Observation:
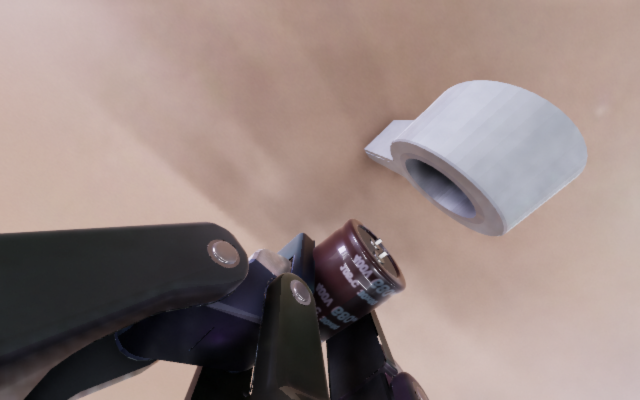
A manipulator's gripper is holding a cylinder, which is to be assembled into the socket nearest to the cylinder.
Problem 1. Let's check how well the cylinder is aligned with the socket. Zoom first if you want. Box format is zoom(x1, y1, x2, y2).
zoom(290, 100, 590, 400)
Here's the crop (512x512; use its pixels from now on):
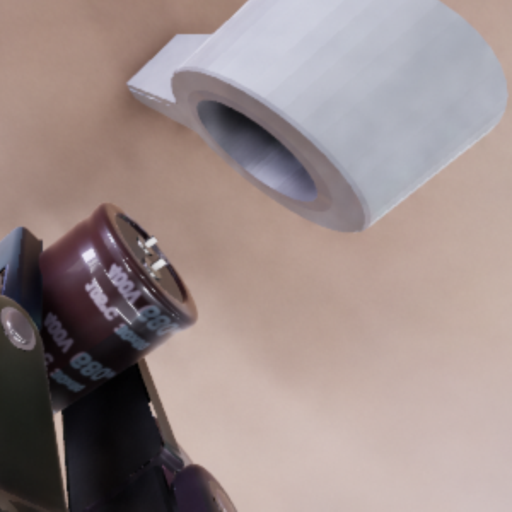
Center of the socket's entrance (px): (249, 150)
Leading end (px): (159, 248)
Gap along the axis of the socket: 29.3 mm
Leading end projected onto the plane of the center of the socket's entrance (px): (269, 152)
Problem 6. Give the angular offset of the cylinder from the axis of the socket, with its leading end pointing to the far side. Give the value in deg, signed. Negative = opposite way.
-7
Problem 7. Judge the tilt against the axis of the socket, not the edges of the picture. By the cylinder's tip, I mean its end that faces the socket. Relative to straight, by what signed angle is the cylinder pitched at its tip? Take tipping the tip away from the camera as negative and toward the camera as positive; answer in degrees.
+7°
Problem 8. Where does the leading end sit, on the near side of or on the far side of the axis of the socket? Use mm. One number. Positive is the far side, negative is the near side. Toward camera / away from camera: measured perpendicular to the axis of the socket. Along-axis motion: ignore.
-7.1
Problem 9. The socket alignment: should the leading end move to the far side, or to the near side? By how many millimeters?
7.1 mm to the far side
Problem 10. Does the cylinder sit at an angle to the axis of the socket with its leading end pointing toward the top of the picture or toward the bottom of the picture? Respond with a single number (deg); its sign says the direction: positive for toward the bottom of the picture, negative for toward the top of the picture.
4
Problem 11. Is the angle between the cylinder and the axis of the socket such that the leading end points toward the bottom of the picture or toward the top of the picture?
Down
